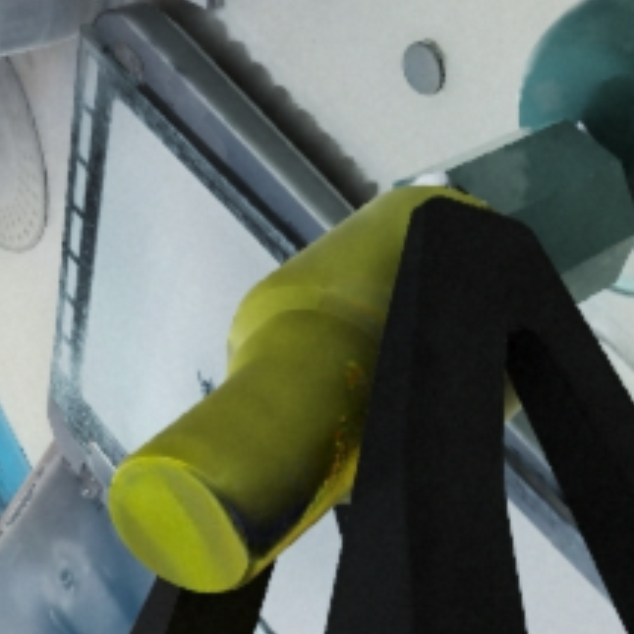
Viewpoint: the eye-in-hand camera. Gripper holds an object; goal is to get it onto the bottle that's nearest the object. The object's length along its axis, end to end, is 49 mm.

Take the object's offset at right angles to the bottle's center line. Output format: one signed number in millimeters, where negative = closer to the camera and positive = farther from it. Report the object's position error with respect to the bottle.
-2.7

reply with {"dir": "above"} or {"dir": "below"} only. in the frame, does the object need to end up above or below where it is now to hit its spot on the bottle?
{"dir": "above"}

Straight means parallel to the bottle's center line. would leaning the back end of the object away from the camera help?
yes

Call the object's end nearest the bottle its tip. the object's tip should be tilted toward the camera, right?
yes

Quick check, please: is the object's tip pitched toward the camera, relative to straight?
No

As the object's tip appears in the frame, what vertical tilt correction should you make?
Tip tilted down
